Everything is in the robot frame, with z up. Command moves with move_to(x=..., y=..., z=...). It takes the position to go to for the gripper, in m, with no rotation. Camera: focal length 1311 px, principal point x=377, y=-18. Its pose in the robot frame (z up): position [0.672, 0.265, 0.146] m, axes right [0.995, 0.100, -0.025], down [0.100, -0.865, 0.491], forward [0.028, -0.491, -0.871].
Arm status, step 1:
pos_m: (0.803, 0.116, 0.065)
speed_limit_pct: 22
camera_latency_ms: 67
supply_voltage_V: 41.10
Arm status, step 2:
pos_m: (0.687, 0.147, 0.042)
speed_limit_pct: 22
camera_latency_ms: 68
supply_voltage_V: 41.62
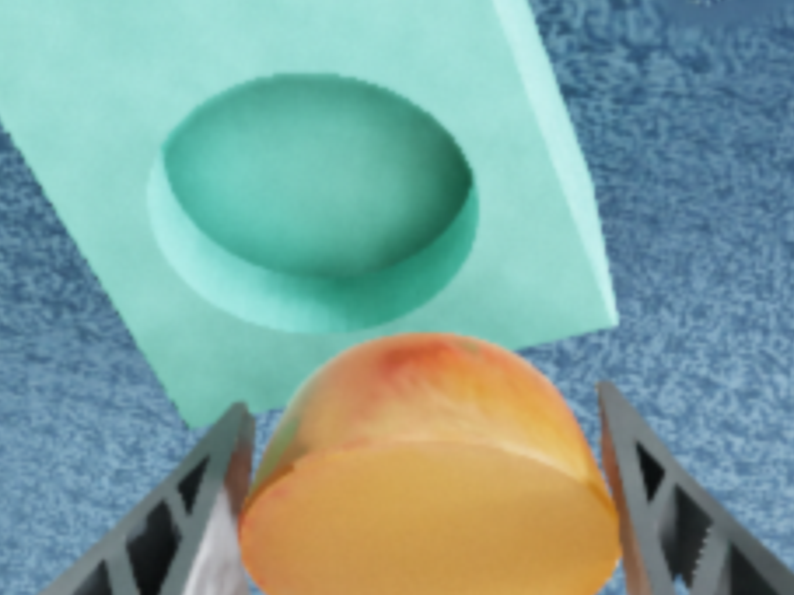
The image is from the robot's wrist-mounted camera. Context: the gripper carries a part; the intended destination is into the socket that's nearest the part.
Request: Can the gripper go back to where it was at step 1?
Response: move_to(x=0.803, y=0.116, z=0.065)
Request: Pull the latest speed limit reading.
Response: 22%
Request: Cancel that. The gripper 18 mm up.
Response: move_to(x=0.687, y=0.147, z=0.060)
